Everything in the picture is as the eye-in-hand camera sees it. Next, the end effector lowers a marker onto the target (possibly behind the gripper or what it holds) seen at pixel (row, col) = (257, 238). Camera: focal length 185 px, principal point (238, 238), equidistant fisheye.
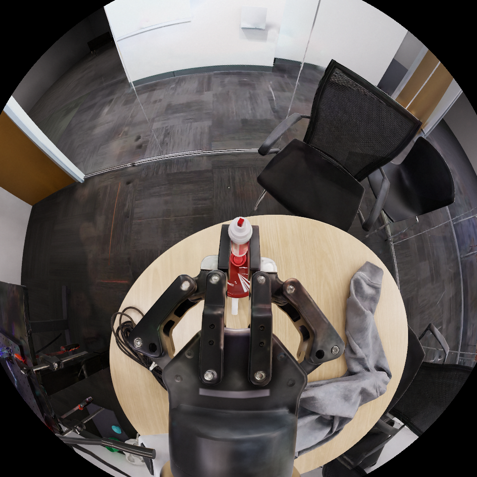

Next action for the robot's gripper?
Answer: Tilt the marker's tail end 4° up in the image, pivoting on its lower end. Shift the marker 0.9 mm left and 9.1 mm down in the image. Then slide it straight on.
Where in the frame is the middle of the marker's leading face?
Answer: (239, 249)
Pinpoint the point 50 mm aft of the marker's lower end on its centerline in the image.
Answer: (239, 241)
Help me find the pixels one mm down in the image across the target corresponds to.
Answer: 0.8
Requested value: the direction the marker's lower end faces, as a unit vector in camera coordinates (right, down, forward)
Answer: [0.00, 0.20, 0.98]
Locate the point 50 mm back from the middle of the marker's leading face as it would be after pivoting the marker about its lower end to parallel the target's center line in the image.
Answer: (240, 237)
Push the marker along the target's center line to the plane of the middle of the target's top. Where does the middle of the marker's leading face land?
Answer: (239, 249)
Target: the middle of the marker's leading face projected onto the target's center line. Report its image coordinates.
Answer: (238, 256)
